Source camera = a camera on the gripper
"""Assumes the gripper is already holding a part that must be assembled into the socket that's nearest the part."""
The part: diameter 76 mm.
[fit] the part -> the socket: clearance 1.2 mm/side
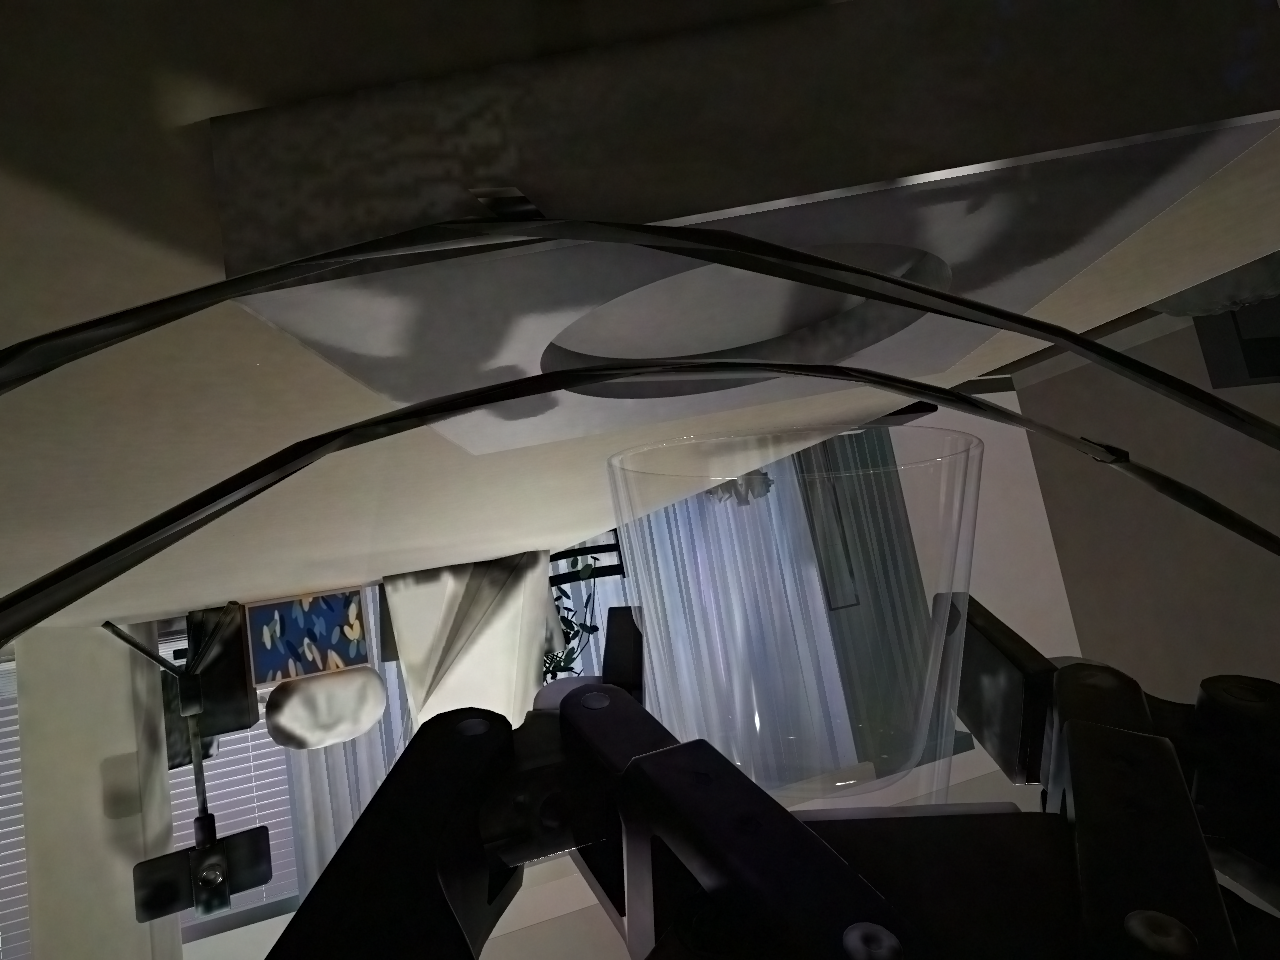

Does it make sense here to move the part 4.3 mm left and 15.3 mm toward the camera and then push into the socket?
No. Swing the part's back end 9° right, pivoting on its leading end. Then make that move, and push it straight in.
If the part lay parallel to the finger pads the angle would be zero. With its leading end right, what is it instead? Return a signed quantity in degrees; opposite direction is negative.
+1
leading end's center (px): (785, 456)
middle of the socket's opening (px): (739, 339)
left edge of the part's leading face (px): (610, 465)
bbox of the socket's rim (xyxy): [541, 243, 950, 398]
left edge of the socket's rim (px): (551, 383)
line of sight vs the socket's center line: 73°
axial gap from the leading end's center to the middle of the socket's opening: 22.5 mm
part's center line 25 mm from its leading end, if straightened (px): (809, 574)
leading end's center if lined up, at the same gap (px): (762, 450)
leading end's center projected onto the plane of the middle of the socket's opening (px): (764, 355)
